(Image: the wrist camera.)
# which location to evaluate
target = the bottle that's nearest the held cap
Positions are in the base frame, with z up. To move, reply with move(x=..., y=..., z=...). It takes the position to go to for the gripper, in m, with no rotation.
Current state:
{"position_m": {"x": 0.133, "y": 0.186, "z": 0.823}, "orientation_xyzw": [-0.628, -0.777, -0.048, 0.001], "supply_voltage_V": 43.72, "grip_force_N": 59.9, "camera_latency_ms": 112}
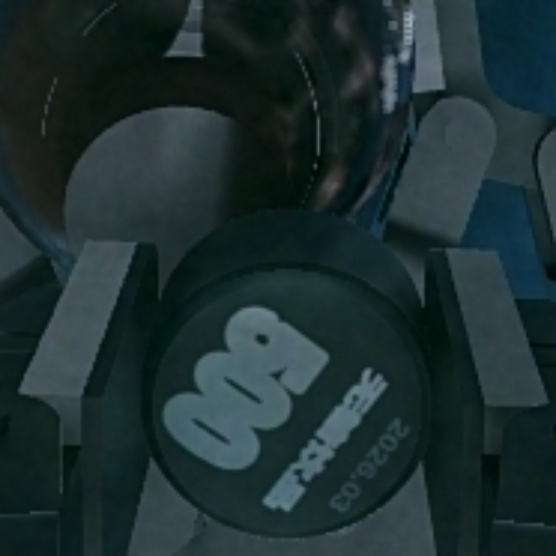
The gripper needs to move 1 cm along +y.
move(x=0.133, y=0.196, z=0.823)

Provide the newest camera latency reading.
112 ms
